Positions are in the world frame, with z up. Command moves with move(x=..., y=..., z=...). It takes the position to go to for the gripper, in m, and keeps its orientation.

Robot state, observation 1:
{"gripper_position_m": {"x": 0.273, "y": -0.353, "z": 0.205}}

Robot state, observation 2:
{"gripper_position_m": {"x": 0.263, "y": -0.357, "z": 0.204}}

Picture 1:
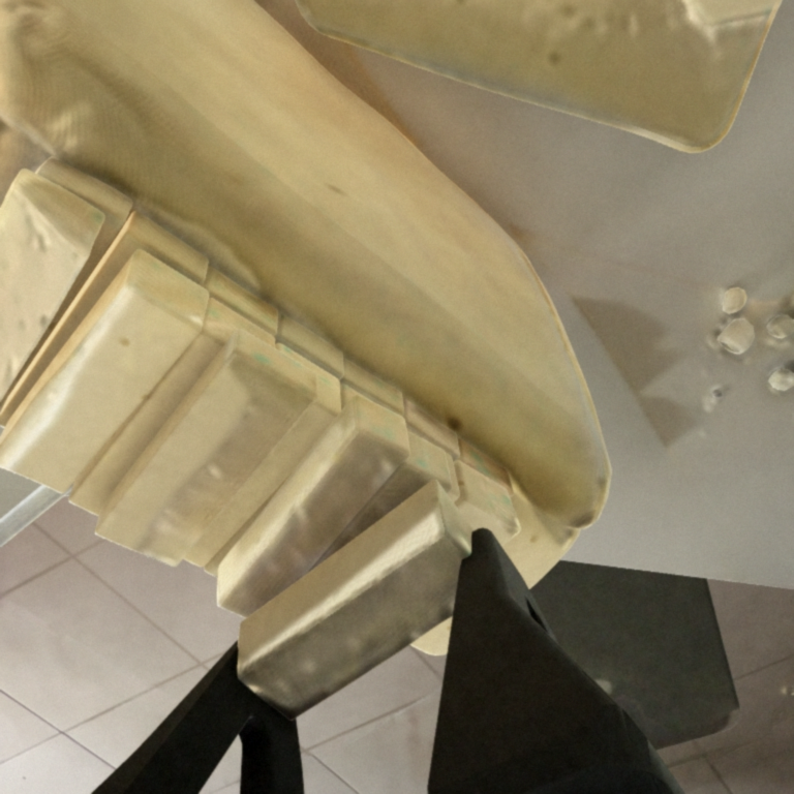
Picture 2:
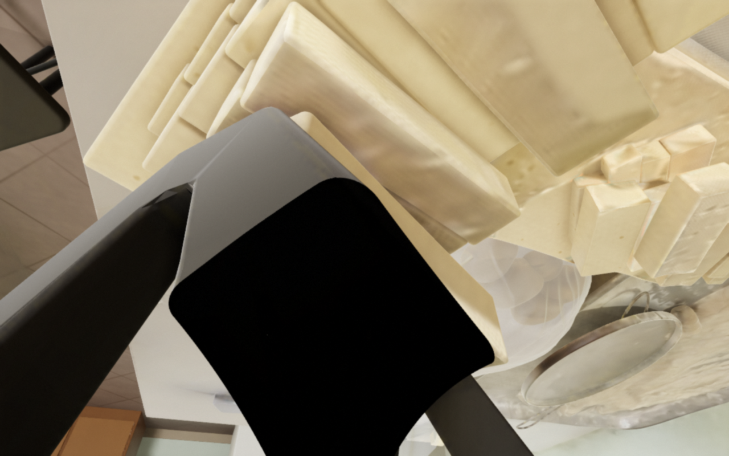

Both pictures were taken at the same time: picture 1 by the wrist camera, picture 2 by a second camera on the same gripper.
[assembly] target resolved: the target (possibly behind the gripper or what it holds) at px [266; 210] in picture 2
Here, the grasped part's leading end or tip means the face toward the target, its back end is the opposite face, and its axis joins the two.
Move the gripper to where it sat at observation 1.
move(x=0.273, y=-0.353, z=0.205)
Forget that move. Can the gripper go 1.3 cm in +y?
move(x=0.263, y=-0.344, z=0.204)
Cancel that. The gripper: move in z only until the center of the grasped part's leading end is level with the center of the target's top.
move(x=0.263, y=-0.357, z=0.185)
